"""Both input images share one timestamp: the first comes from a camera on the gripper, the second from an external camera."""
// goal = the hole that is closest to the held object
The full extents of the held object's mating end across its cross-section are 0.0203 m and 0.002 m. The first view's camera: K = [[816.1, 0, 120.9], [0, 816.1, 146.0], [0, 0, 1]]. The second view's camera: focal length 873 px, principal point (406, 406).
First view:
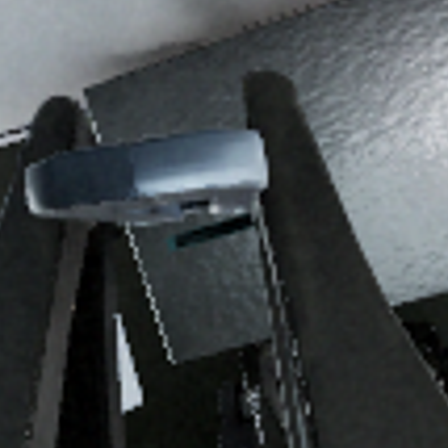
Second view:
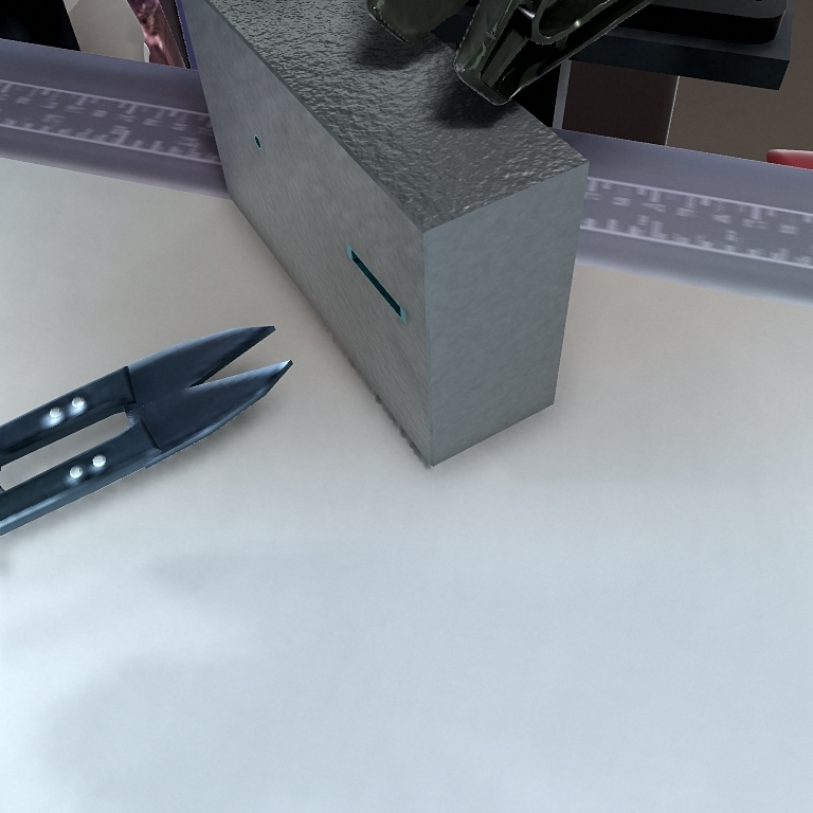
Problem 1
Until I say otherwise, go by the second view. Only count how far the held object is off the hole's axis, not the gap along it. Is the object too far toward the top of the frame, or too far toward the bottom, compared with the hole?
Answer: Too far toward the bottom
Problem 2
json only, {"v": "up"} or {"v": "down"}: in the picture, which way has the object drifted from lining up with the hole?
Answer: {"v": "down"}
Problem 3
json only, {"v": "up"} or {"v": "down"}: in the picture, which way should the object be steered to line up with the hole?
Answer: {"v": "up"}
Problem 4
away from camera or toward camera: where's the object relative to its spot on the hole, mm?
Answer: away from camera, 7.7 mm
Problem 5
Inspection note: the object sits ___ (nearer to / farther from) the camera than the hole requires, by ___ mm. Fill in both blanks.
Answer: Farther from, 7.7 mm
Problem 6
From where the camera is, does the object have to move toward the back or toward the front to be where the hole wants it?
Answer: front
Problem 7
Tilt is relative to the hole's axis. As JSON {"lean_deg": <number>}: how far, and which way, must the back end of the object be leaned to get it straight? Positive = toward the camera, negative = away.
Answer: {"lean_deg": 10}
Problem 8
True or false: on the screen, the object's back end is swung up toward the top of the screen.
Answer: False
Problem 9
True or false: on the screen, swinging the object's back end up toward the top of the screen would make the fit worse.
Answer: False
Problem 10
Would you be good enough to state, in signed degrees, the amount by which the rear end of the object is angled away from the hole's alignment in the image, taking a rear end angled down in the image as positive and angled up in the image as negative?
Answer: +2°
